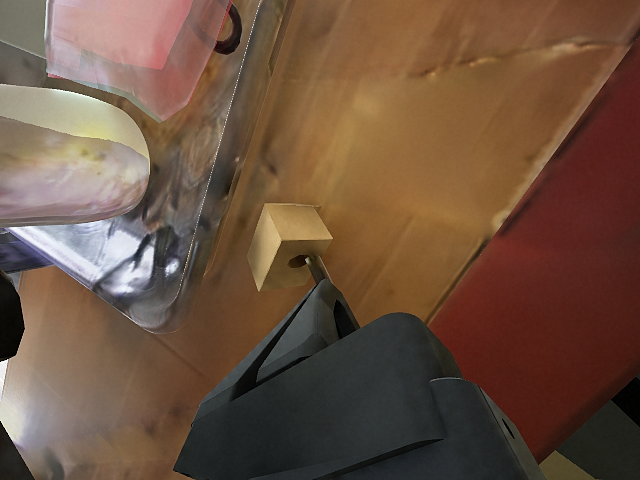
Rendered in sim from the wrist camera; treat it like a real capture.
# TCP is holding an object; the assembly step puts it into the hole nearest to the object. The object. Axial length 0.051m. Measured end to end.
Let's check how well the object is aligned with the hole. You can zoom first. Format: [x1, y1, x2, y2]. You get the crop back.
[270, 200, 370, 300]
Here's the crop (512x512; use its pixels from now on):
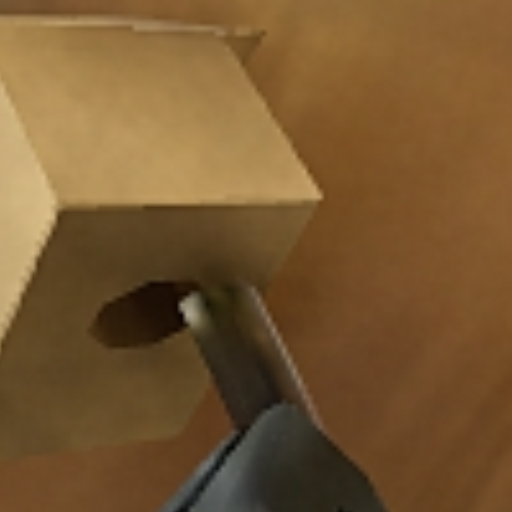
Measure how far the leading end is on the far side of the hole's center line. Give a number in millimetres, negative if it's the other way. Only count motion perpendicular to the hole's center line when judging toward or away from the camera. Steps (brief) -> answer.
Leading end at (215, 291), hole at (150, 314)
Gap along the axis ≈ 1.9 mm
Pushed straight in, it lands at (208, 279)
Its miss has a component of 5.1 px nearer to the camera
Scale that way ≈ 4.63 px/mm
Offset = 5.1 / 4.63 = 1.1 mm
Answer: -1.1
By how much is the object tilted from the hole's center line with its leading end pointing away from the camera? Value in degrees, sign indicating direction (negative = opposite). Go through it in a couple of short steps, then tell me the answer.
If it were straight, the object would be seen about 58° from end-on
It's seen about 66° from end-on
Its rear end leans 66 - 58 = 8° further from the camera, so its leading end points nearer to the camera
Answer: -8
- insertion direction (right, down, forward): [-0.41, -0.71, 0.57]
